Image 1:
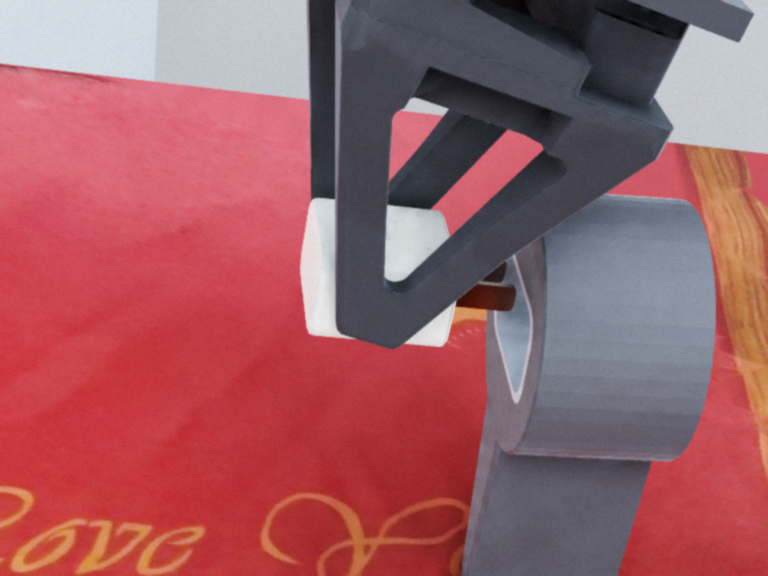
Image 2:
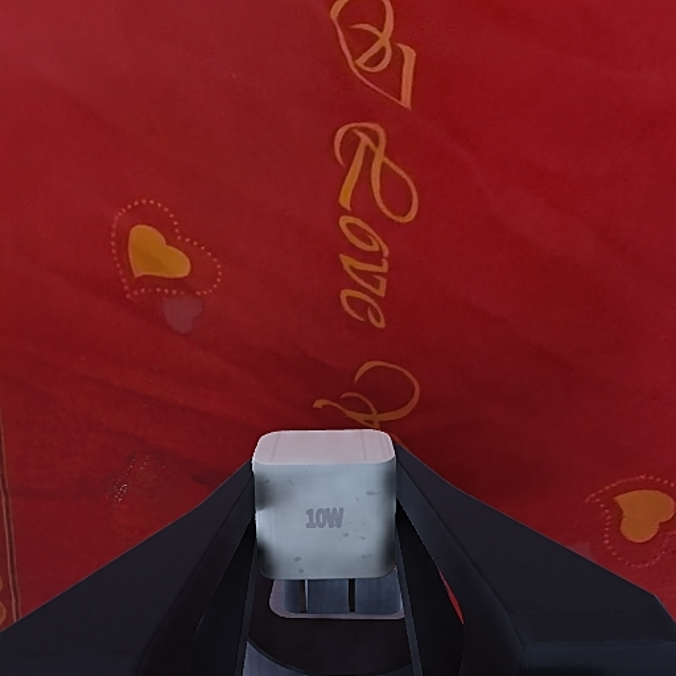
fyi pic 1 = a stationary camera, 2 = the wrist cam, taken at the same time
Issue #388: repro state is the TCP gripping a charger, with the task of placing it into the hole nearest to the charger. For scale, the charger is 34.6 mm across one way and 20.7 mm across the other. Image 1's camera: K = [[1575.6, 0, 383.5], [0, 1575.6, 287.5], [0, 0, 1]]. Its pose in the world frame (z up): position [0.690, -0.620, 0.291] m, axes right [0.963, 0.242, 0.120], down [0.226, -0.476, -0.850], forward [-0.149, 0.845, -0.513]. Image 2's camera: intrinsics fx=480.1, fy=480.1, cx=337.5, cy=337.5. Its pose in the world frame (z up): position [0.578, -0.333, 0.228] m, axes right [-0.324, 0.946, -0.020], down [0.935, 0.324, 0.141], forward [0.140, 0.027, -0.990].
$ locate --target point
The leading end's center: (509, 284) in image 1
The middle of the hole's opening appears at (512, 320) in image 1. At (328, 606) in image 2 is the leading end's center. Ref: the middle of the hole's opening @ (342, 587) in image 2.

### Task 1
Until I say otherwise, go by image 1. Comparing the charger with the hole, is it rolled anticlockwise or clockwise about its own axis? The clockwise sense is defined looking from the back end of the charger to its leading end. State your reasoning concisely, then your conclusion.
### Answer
Across its leading end, its midline runs from (506, 296) to (512, 272)
Matched to the hole, that would run from (506, 295) to (512, 272)
So it's rolled about 2° anticlockwise
=> Anticlockwise
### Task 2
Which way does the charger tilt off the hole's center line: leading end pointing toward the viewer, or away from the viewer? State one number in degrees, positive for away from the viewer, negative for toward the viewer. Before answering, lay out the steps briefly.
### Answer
If it were straight, the charger would be seen about 78° from end-on
It's seen about 76° from end-on
Its back end leans 78 - 76 = 2° toward the viewer, so its leading end points away from the viewer
=> 2
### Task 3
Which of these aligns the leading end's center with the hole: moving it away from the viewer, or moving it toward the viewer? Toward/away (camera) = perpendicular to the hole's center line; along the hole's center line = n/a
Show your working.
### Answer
Image 1: leading end at (509, 284), hole at (512, 320)
Image 2: leading end at (328, 606), hole at (342, 587)
Let g be the gap along the axis, d the offset away from image 1's camera, and s the offset downward in image 1
s ≈ -8.4 mm
In image 1 it looks 1.1 mm out along the axis: 0.98 g + 0.21 d = 1.1
In image 2 it looks -3.8 mm across the axis (right is positive): 0.86 d - 0.51 s = -3.8
Solving: g = 3.1 mm, d = -9.4 mm
=> Away
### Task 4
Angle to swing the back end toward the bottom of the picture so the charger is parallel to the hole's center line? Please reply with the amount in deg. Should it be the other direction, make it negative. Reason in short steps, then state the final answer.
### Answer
Leading end at (509, 284)
30 mm back along its center line: (380, 271)
If it were straight, that would be at (379, 276)
The difference has a component of 4.8 px toward the top of the picture
At about 4.44 px/mm, that's 4.8 / 4.44 = 1.1 mm
Its back end leans asin(1.1 / 30) = 2° that way, so its leading end points toward the bottom of the picture
=> 2
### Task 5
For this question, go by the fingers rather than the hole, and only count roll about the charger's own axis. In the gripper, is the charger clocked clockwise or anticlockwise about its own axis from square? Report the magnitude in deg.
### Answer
Clockwise, 1 degree
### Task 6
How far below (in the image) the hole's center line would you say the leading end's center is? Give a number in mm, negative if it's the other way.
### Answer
-8.4
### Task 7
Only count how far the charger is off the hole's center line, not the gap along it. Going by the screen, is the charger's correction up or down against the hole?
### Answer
The correction is down on the screen.
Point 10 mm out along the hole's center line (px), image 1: (470, 318)
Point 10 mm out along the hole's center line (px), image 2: (342, 556)
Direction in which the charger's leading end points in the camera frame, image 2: [0.02, 0.98, 0.19]
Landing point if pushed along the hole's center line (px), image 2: (328, 617)
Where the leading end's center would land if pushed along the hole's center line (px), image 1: (523, 285)
